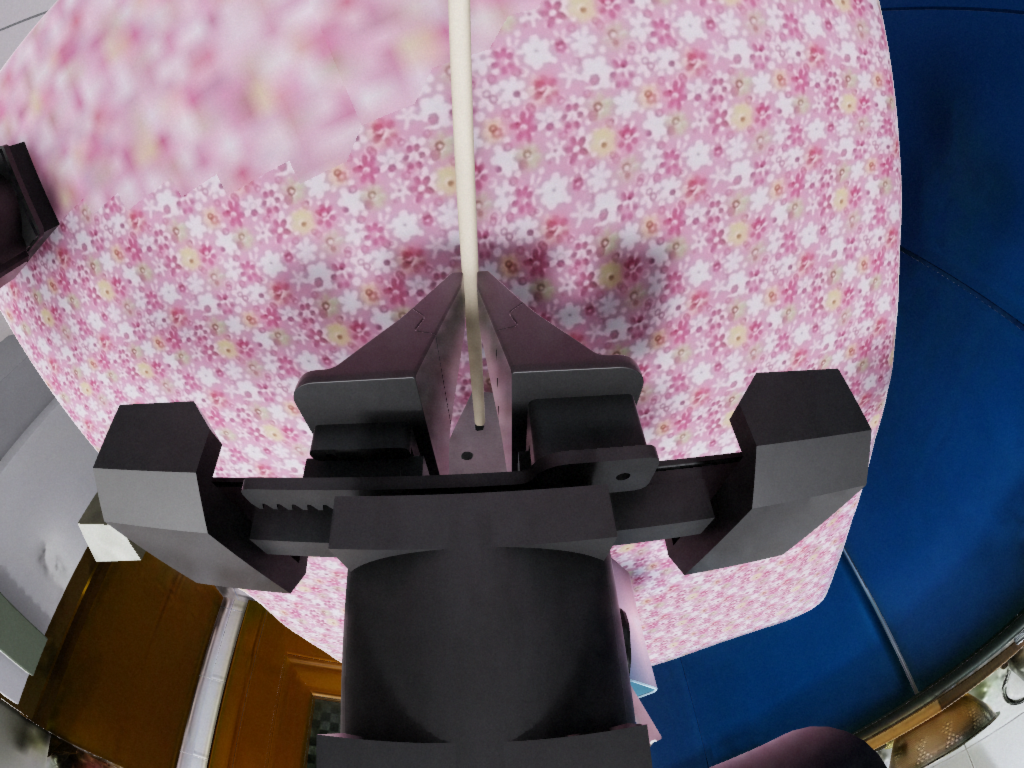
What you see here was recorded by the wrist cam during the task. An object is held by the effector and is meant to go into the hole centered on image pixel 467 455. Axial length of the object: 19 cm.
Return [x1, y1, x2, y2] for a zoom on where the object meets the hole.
[410, 360, 550, 500]
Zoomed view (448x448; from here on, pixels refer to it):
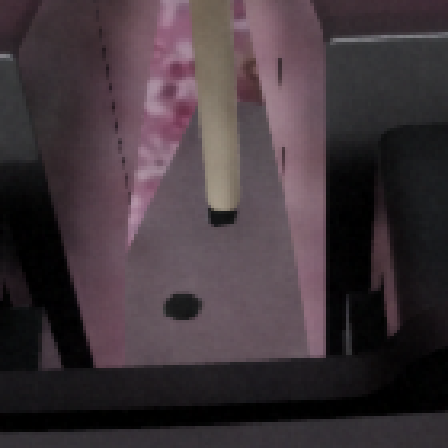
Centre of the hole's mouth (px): (182, 306)
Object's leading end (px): (224, 202)
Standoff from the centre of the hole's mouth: 19.8 mm
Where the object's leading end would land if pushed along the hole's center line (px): (233, 312)
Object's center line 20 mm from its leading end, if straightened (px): (214, 77)

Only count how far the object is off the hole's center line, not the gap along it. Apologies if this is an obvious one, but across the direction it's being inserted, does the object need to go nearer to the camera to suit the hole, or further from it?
further

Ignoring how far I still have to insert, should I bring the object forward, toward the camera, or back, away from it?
I should bring it back.

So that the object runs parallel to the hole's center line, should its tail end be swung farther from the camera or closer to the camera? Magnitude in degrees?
Farther, 1 deg
